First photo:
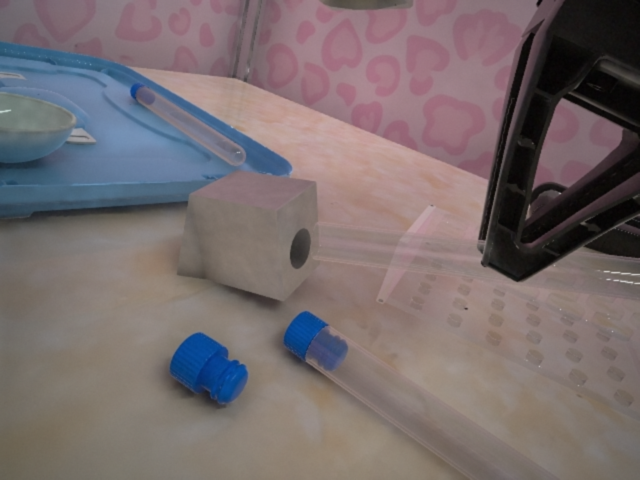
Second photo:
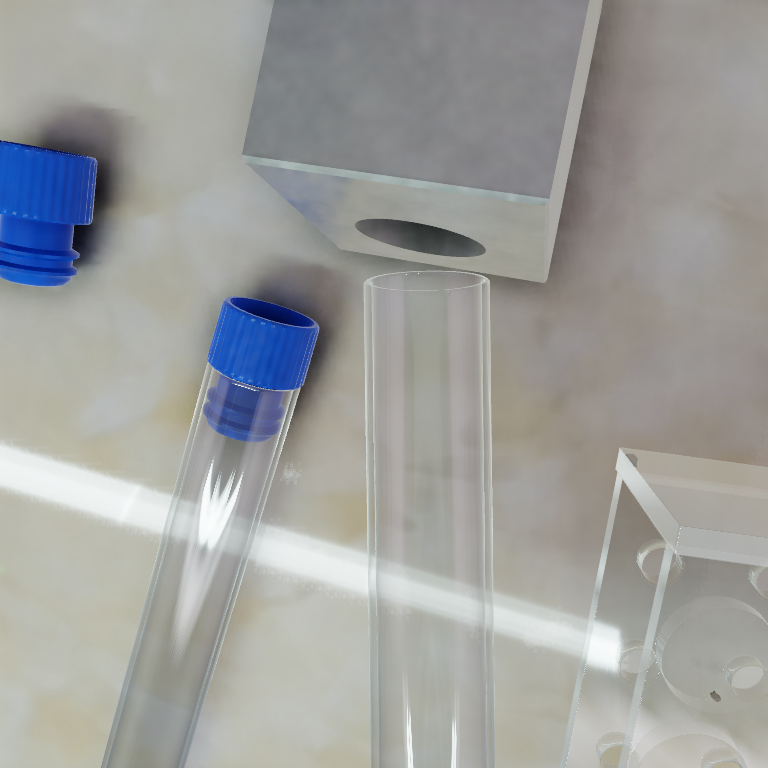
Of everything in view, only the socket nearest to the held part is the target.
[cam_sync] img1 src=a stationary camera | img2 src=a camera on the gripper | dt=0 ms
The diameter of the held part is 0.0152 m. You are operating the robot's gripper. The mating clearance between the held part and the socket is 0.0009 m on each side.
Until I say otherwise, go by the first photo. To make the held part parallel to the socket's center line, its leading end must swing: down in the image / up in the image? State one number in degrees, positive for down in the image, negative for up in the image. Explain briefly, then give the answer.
Leading end at (315, 240)
50 mm back along its center line: (444, 255)
If it were straight, that would be at (440, 266)
The difference has a component of 11.9 px up in the image
At about 2.74 px/mm, that's 11.9 / 2.74 = 4.3 mm
Its rear end leans asin(4.3 / 50) = 5° that way, so its leading end points down in the image
=> -5

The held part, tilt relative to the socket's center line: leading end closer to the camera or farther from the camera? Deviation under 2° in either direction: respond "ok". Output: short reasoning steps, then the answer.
If it were straight, the held part would be seen about 64° from end-on
It's seen about 76° from end-on
Its rear end leans 76 - 64 = 12° farther from the camera, so its leading end points closer to the camera
=> Closer

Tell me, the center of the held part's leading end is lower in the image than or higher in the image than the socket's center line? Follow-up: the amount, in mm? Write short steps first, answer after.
Leading end at (315, 240), socket at (300, 248)
Gap along the axis ≈ 5.8 mm
Pushed straight in, it lands at (303, 237)
Its miss has a component of 11.3 px up in the image
Scale that way ≈ 2.46 px/mm
Offset = 11.3 / 2.46 = 4.6 mm
=> 4.6 mm higher

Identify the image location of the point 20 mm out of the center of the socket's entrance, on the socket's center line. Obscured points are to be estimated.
(345, 258)

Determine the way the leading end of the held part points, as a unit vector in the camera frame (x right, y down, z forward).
[-0.96, -0.12, 0.24]

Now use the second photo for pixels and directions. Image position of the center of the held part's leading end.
(426, 281)

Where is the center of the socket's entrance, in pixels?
(420, 239)

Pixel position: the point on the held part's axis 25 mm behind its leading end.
(429, 488)

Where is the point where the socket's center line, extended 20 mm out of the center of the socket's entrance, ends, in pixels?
(388, 393)

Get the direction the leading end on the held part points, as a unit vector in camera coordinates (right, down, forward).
[-0.01, -1.00, 0.03]

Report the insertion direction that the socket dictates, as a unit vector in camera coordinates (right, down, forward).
[0.20, -0.98, 0.02]

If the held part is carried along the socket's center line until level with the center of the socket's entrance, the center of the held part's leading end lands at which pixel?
(435, 234)
